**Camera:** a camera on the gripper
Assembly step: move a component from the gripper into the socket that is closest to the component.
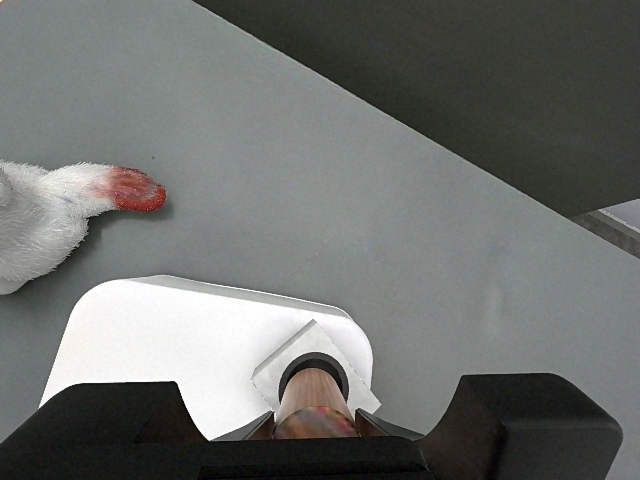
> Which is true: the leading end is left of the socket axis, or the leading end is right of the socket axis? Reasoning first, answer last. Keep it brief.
Leading end at (312, 399), socket at (314, 389)
Gap along the axis ≈ 3.4 mm
Pushed straight in, it lands at (311, 397)
Its miss has a component of 4.7 px left
Scale that way ≈ 1.3 px/mm
Offset = 4.7 / 1.3 = 3.6 mm
Answer: left
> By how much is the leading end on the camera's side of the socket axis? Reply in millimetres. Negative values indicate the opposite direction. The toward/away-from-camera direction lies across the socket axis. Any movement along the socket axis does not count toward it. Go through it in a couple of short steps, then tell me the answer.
Leading end at (312, 399), socket at (314, 389)
Gap along the axis ≈ 3.4 mm
Pushed straight in, it lands at (311, 397)
Its miss has a component of 6.3 px away from the camera
Scale that way ≈ 1.37 px/mm
Offset = 6.3 / 1.37 = 4.6 mm
Answer: -4.6
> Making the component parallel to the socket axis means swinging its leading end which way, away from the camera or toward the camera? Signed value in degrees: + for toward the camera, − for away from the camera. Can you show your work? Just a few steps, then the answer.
If it were straight, the component would be seen about 21° from end-on
It's seen about 15° from end-on
Its rear end leans 21 - 15 = 6° toward the camera, so its leading end points away from the camera
Answer: 6
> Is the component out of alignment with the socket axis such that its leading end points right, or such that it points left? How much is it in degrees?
right, 3°
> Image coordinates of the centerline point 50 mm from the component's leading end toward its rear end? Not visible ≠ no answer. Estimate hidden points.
(313, 424)
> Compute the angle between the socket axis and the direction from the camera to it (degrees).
19°
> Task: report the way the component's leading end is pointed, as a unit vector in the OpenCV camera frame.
[-0.05, 0.29, 0.95]
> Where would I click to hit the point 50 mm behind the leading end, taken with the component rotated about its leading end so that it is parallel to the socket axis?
(320, 433)
